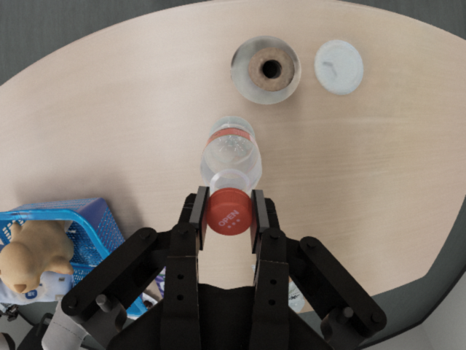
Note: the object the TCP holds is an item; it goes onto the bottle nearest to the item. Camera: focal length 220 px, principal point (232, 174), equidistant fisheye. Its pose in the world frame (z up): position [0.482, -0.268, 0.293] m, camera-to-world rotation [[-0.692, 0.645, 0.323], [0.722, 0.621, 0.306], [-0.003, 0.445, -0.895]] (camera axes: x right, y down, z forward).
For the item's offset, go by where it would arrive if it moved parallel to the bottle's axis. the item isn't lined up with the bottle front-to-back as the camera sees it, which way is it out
forward, toward the camera
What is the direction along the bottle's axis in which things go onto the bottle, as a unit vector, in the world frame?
[0.00, 0.00, -1.00]
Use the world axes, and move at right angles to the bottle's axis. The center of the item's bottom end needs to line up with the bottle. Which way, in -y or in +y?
+y
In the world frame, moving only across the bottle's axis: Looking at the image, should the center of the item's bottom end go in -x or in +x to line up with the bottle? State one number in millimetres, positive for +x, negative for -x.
1.3
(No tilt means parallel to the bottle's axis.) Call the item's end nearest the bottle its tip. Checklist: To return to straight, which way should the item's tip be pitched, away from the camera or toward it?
The tip should be pitched 6° away from the camera.
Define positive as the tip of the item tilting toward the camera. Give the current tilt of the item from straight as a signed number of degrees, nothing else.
6
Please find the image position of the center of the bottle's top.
(230, 188)
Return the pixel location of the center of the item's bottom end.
(229, 205)
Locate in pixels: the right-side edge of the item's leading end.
(251, 206)
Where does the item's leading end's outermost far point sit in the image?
(229, 221)
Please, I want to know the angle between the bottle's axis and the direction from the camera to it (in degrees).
30
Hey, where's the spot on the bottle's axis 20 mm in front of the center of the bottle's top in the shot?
(230, 203)
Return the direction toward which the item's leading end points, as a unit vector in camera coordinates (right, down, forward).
[0.02, -0.53, 0.85]
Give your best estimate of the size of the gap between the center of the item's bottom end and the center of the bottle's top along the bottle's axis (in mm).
25.4
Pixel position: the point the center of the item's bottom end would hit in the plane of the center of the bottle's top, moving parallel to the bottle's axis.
(230, 186)
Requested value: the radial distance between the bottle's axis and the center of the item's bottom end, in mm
1.9
